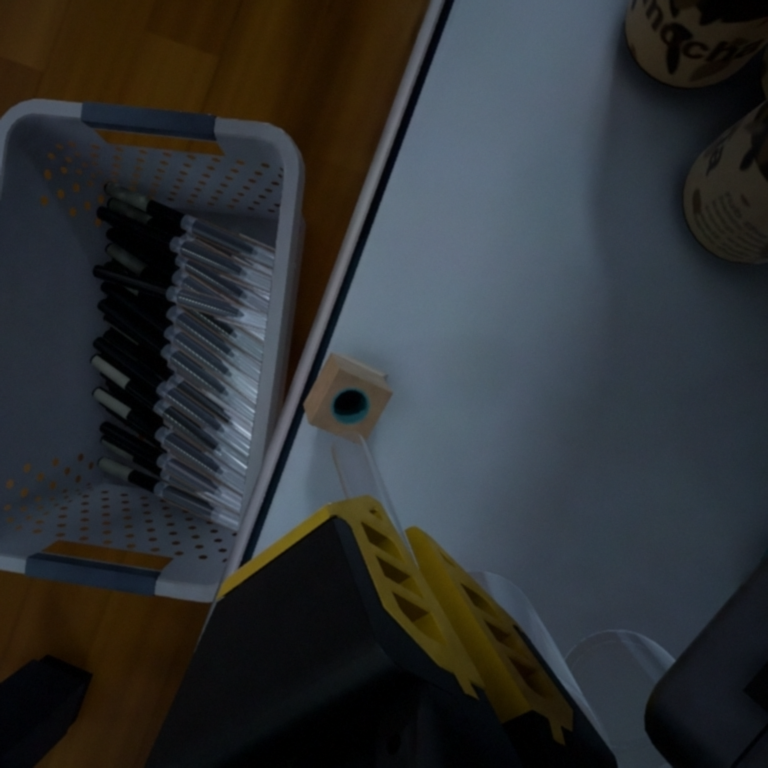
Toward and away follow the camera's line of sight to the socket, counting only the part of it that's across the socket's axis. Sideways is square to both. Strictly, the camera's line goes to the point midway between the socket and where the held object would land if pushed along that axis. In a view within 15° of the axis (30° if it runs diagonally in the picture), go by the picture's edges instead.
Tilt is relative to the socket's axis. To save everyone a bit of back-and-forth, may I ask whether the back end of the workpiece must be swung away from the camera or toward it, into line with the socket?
Toward
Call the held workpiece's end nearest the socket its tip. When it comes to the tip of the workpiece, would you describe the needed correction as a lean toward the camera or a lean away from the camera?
Away
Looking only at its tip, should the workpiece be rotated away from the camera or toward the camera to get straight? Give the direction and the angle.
Away from the camera, 4°
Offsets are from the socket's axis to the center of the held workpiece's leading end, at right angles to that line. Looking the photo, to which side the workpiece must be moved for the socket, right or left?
Right
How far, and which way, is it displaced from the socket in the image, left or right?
6.1 mm left
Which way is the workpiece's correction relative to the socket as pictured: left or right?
Right
